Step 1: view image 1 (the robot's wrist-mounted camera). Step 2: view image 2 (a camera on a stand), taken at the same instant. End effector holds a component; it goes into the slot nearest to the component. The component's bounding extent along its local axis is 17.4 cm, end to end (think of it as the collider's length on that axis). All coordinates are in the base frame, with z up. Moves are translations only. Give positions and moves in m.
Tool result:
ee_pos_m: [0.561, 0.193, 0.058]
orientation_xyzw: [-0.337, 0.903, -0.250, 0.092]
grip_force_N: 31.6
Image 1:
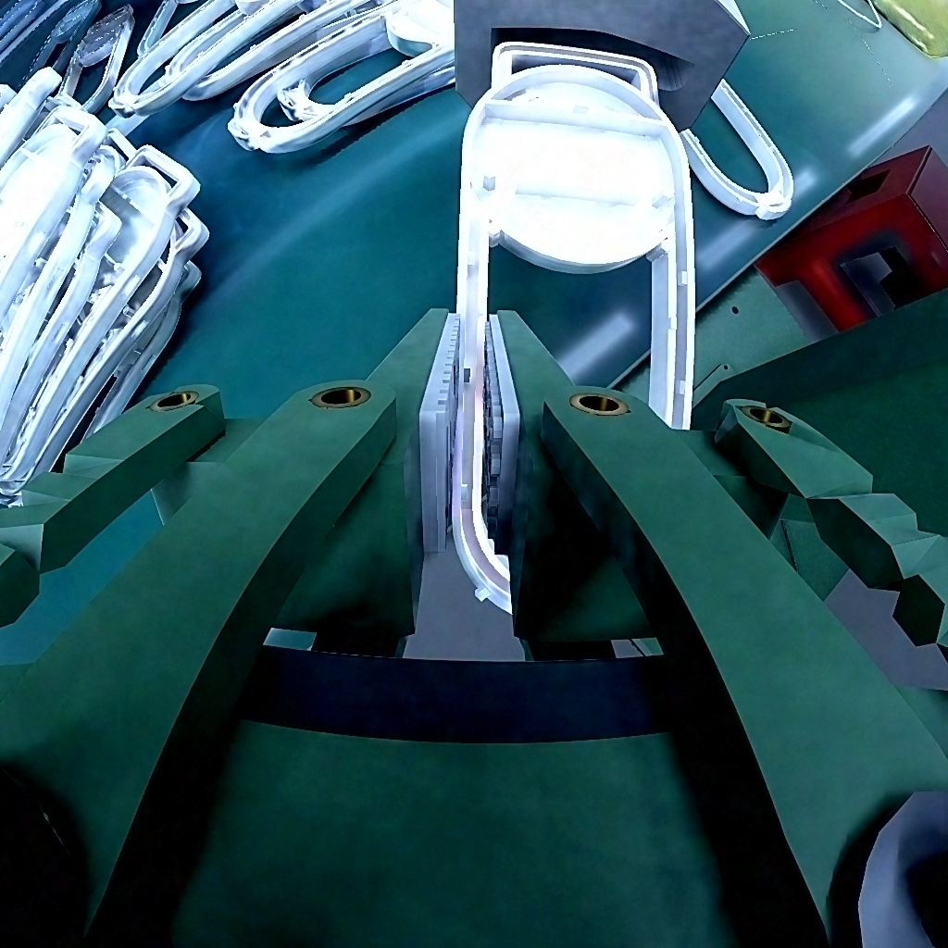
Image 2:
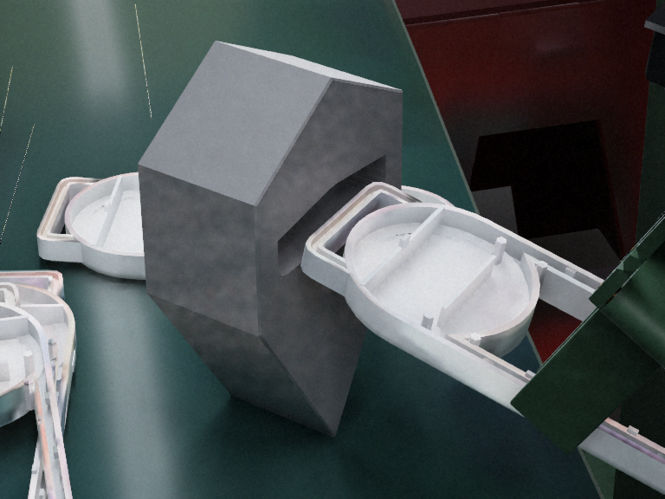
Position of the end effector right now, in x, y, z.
[0.561, 0.193, 0.058]
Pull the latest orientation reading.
[-0.337, 0.903, -0.250, 0.092]
